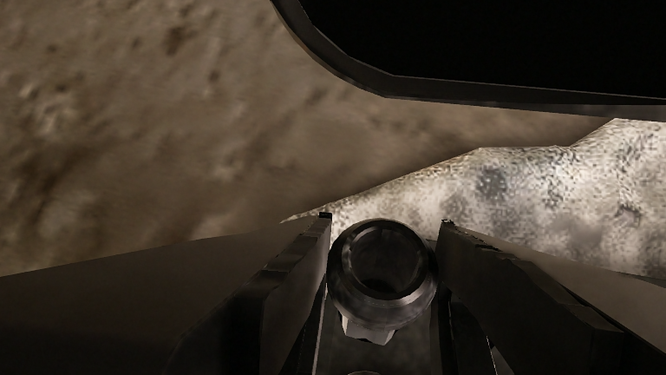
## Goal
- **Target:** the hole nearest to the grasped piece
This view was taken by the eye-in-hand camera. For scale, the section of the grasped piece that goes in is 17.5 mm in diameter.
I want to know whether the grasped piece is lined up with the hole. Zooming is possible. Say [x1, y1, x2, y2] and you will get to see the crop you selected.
[290, 225, 440, 375]
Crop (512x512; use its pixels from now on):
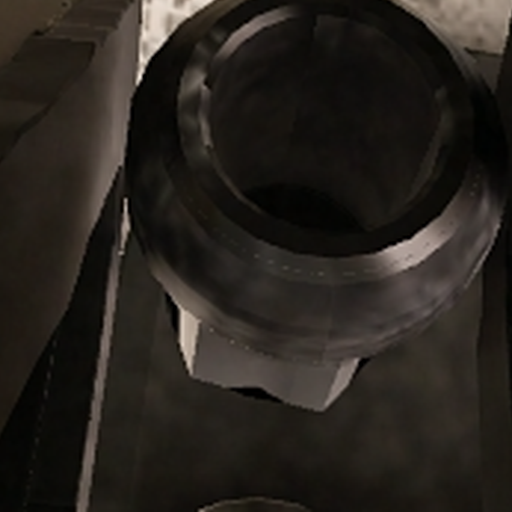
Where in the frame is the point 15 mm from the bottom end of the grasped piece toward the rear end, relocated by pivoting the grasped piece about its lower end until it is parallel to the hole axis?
(286, 261)
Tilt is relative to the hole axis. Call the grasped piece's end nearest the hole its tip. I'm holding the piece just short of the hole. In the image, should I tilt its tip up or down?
Up
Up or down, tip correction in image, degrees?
Up 13.0°
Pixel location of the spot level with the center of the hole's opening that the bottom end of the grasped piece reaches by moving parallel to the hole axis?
(273, 314)
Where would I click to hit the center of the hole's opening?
(279, 280)
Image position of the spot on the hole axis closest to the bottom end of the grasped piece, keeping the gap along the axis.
(287, 247)
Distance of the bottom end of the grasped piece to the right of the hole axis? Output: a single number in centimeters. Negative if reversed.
-0.1
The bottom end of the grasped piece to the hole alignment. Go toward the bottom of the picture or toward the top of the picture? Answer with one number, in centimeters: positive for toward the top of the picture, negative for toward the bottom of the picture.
0.3
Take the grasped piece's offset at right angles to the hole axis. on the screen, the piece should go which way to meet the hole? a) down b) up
b
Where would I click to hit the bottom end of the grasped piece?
(280, 286)
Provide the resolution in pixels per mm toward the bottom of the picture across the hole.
12.8
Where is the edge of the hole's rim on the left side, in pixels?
(162, 281)
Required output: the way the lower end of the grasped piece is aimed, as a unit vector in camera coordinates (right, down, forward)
[-0.02, 0.53, 0.85]
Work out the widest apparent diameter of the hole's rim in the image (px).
238
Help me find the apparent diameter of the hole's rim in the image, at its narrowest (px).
230
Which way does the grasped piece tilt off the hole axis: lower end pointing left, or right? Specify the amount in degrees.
3.9° left
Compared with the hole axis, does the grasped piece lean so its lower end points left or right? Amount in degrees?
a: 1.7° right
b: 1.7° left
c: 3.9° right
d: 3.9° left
d
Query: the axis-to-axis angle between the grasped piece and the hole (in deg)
13.6
